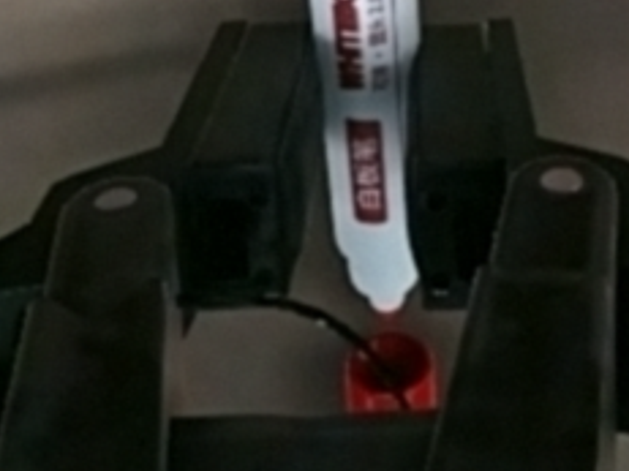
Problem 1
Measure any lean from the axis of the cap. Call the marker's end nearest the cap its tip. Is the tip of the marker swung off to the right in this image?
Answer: Yes.

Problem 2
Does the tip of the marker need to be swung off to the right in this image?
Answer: No.

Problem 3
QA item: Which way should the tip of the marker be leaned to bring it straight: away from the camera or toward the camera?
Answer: The tip should be leaned 15° toward the camera.

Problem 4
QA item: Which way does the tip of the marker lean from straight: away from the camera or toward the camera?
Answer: The tip leans 15° away from the camera.

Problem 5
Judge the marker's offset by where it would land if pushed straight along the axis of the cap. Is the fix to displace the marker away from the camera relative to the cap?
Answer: No

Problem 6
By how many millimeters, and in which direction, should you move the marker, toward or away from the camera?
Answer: 1.5 mm toward the camera
